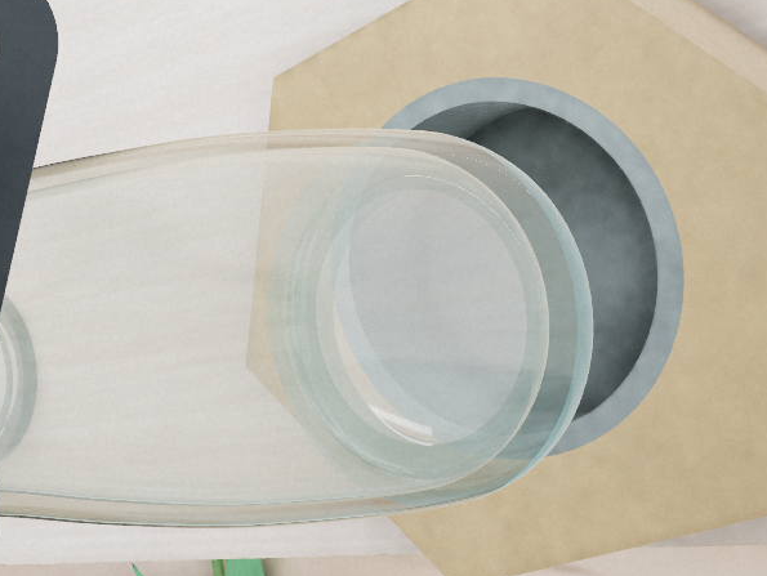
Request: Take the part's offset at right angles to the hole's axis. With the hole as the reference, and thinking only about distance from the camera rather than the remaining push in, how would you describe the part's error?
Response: Closer to the camera than the target
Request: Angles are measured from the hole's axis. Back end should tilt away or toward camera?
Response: toward
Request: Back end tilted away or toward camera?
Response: away
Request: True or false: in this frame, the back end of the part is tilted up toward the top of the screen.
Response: True
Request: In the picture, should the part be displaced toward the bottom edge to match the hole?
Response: No
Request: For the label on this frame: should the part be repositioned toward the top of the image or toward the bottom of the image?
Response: Top
